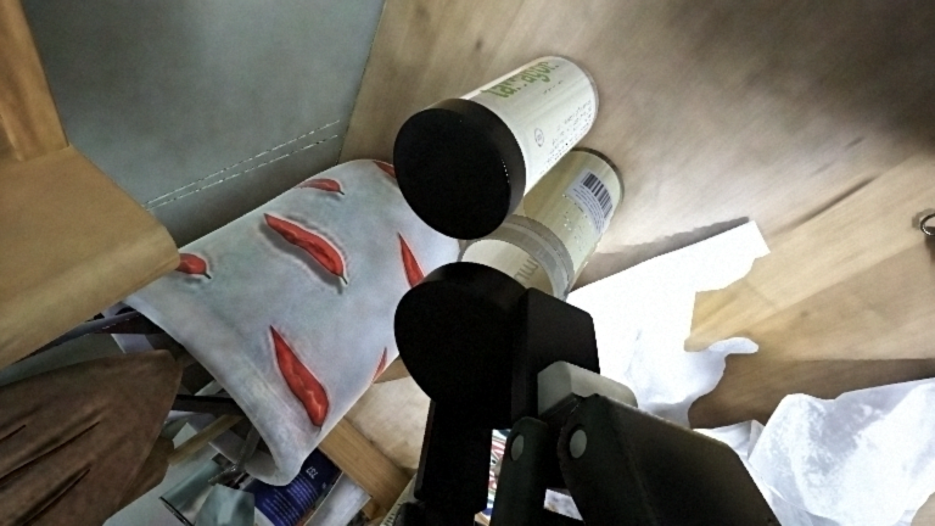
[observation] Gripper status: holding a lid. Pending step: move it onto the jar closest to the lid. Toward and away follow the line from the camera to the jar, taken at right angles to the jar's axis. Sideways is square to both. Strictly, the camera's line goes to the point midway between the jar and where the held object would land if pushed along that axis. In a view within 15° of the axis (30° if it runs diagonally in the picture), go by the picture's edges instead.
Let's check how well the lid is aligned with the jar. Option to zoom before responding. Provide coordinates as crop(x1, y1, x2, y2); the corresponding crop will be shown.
crop(320, 110, 700, 490)
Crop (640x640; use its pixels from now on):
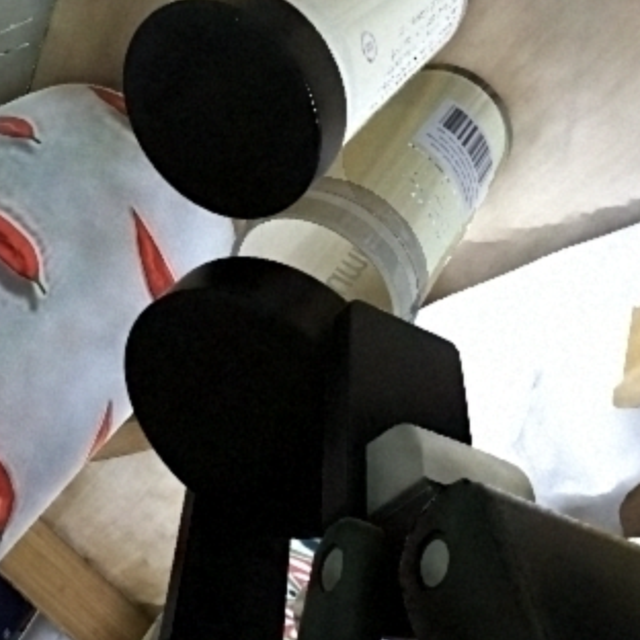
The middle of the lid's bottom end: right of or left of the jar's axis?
right
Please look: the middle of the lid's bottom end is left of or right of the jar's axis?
right
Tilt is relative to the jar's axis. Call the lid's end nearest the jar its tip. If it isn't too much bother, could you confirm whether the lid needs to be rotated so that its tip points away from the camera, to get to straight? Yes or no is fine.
No
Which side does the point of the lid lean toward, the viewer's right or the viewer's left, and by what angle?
The viewer's right, 3°
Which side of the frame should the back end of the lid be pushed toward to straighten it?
Right
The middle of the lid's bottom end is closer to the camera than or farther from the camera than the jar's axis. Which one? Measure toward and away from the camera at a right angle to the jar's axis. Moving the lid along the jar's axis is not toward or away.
closer
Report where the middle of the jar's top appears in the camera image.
(309, 295)
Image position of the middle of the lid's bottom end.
(274, 382)
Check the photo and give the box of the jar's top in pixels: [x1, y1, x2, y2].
[228, 212, 399, 370]
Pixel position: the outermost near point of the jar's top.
(353, 236)
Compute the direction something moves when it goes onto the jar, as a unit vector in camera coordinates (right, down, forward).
[0.51, -0.53, 0.68]
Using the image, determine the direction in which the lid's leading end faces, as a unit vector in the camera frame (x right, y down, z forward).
[0.51, -0.42, 0.75]
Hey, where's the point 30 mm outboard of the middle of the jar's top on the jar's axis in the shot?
(247, 372)
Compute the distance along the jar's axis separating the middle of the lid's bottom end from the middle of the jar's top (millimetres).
42.4 mm
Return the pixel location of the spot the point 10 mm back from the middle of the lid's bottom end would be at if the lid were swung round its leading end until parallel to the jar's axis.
(247, 418)
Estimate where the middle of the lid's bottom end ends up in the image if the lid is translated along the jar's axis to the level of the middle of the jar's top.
(365, 261)
